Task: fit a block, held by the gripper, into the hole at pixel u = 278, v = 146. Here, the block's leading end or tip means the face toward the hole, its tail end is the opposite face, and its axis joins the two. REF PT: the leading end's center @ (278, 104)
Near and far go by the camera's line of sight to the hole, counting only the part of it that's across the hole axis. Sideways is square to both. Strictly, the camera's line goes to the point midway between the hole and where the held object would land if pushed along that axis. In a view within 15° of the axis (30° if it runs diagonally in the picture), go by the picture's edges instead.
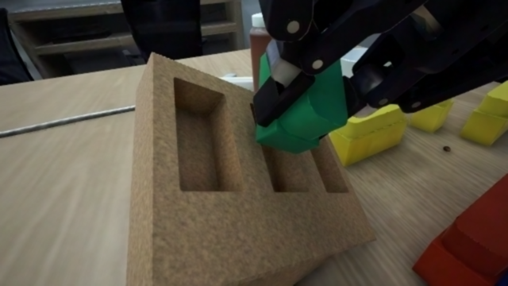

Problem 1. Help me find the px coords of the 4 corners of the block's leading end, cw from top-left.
(260, 56), (295, 75), (297, 155), (255, 142)
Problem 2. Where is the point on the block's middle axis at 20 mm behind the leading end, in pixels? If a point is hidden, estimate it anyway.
(299, 88)
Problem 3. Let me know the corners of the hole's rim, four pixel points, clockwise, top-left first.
(249, 102), (281, 113), (310, 192), (273, 192)
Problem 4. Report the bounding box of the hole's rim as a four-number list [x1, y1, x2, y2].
[249, 102, 310, 192]
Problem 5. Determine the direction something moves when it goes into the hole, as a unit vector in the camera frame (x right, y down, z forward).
[-0.60, 0.50, 0.62]
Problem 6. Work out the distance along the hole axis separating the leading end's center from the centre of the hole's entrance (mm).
14
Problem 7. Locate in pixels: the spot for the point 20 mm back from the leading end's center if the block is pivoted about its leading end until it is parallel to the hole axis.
(300, 83)
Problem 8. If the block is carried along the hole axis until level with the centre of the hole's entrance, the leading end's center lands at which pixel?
(264, 116)
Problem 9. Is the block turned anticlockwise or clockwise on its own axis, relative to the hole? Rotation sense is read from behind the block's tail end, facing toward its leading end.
Clockwise
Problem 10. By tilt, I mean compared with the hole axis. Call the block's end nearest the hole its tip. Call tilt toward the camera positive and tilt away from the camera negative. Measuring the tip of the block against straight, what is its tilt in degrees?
-14°
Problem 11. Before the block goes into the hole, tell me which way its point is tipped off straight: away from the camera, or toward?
Away
